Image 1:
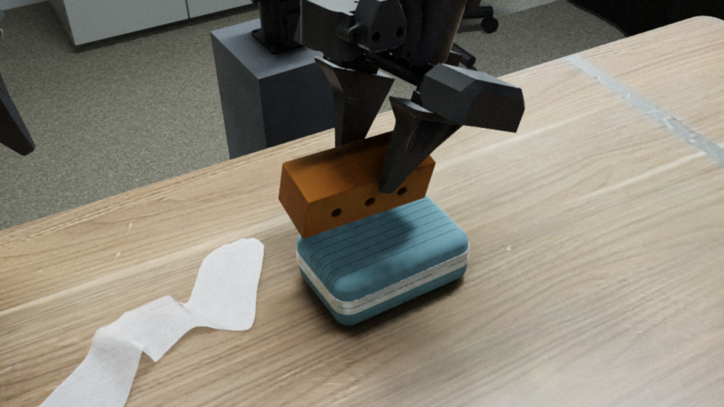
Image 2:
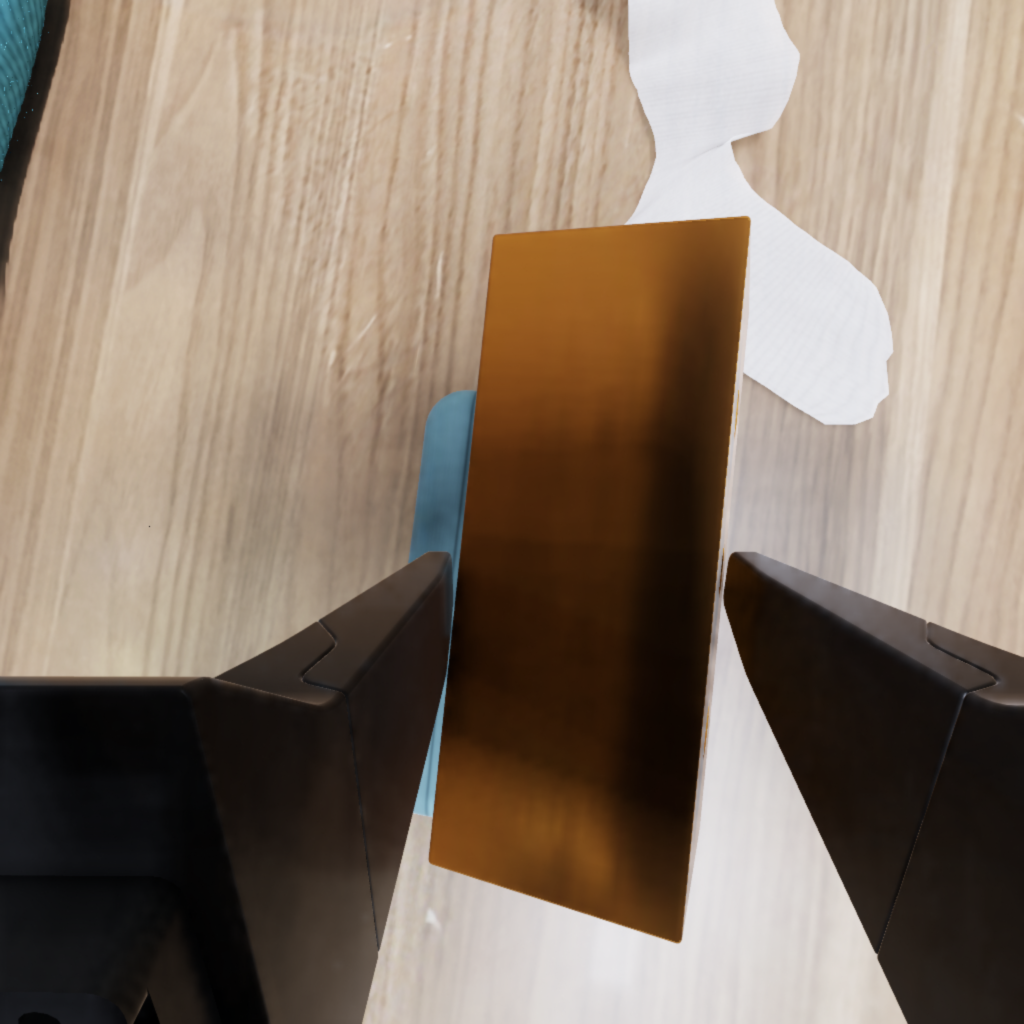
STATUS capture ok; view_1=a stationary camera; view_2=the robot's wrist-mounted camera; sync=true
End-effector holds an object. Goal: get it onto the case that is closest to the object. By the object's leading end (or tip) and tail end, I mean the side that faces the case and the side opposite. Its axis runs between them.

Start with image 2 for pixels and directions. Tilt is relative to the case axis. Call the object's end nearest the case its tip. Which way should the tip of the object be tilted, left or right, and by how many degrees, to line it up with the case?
Left, 15 degrees
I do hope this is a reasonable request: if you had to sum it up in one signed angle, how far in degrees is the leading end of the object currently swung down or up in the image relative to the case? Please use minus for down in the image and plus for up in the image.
+2°
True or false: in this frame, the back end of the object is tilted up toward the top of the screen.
False
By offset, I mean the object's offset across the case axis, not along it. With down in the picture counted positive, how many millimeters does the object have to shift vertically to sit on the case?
12.9 mm
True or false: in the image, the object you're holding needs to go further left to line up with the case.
True
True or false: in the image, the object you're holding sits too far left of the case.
False
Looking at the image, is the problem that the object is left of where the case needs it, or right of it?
It's right of it.
